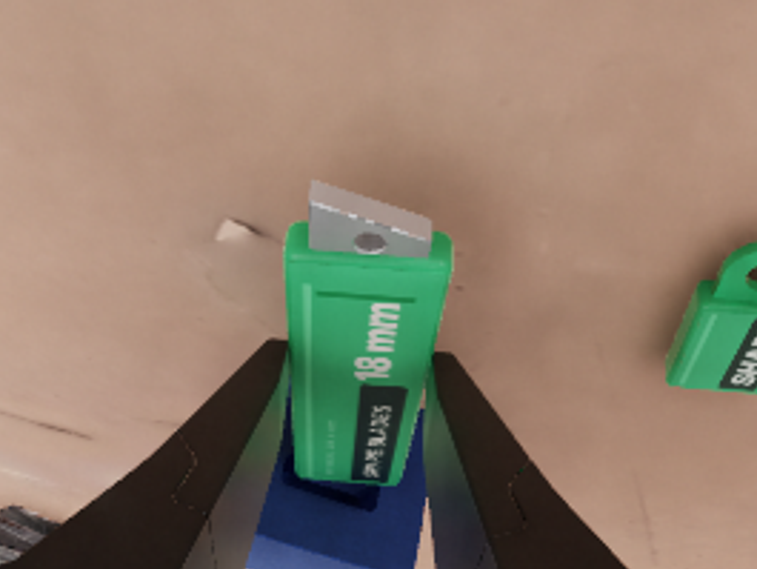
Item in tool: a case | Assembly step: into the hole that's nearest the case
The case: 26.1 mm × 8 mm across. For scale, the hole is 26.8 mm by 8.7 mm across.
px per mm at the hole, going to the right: 3.6

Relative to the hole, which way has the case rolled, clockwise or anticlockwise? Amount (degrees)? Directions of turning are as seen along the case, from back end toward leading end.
anticlockwise, 6 deg

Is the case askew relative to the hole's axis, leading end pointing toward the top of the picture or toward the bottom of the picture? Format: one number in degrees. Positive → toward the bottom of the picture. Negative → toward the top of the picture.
+3

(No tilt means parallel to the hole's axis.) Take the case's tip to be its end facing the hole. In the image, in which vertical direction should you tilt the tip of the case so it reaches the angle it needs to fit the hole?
Up
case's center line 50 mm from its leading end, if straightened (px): (444, 393)

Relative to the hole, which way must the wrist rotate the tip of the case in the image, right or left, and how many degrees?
Left, 20 degrees
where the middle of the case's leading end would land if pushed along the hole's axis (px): (332, 481)

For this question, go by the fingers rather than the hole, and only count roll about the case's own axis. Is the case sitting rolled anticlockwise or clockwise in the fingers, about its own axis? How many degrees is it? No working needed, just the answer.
0 deg
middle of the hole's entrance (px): (331, 483)
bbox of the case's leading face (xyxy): [296, 451, 400, 486]

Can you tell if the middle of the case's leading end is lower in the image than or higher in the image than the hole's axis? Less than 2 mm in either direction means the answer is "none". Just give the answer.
none

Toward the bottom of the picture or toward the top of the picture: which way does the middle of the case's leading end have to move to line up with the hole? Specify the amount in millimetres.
down, 0.4 mm
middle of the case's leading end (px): (348, 469)
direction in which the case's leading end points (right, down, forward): [0.02, 0.56, 0.82]
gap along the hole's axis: 11.0 mm
